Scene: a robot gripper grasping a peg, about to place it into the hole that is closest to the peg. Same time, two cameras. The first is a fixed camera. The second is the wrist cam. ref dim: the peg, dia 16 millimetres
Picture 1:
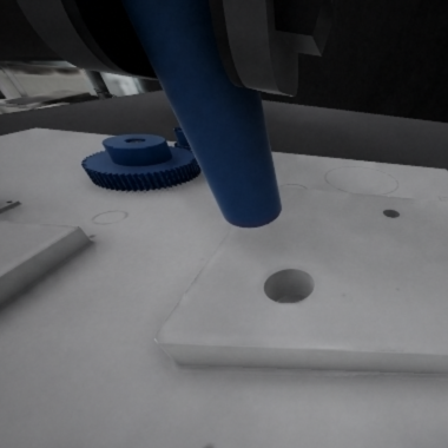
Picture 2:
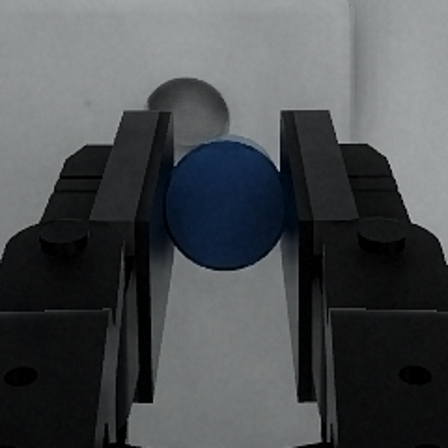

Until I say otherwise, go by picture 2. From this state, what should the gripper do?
Tilt the peg's rear end 13 deg down in the image, pivoting on its leading end. Move the peg 9 mm left and 5 mm up in the image. Then guide it straight in.
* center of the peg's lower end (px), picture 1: (253, 209)
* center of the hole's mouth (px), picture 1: (289, 284)
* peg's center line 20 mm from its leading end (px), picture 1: (228, 133)
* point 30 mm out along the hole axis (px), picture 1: (278, 201)
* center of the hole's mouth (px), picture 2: (185, 121)
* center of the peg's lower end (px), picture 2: (230, 182)
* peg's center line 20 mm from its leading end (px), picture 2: (228, 190)
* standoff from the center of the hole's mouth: 25 mm
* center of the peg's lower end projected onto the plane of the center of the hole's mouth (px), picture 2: (231, 145)
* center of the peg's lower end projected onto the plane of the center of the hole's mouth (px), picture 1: (267, 273)

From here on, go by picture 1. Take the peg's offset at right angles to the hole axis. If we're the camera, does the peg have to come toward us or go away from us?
toward us
